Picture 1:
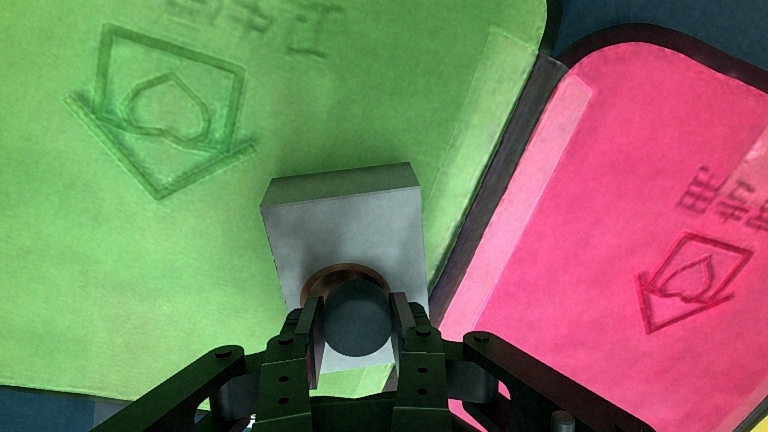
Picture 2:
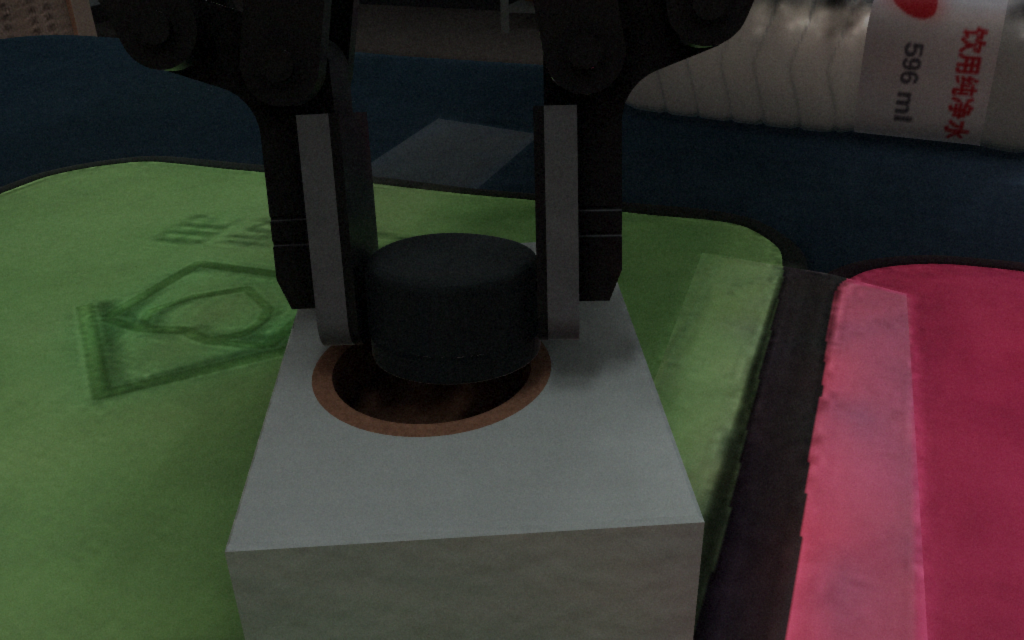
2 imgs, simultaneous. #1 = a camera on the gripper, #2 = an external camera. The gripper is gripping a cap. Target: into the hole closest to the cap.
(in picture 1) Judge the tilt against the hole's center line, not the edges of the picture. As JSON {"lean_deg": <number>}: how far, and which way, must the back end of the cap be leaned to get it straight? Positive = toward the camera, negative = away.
{"lean_deg": -7}
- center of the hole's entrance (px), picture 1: (346,301)
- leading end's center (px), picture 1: (356,306)
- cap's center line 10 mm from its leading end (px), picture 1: (357,319)
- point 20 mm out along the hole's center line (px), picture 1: (346,331)
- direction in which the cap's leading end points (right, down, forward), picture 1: [-0.09, -0.34, 0.94]
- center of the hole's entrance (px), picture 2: (432,366)
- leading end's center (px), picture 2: (457,350)
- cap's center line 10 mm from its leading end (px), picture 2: (454,297)
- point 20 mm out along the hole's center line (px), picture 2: (424,264)
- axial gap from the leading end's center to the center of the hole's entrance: 3.5 mm
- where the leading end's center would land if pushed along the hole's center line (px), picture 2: (458,368)
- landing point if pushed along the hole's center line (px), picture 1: (356,301)
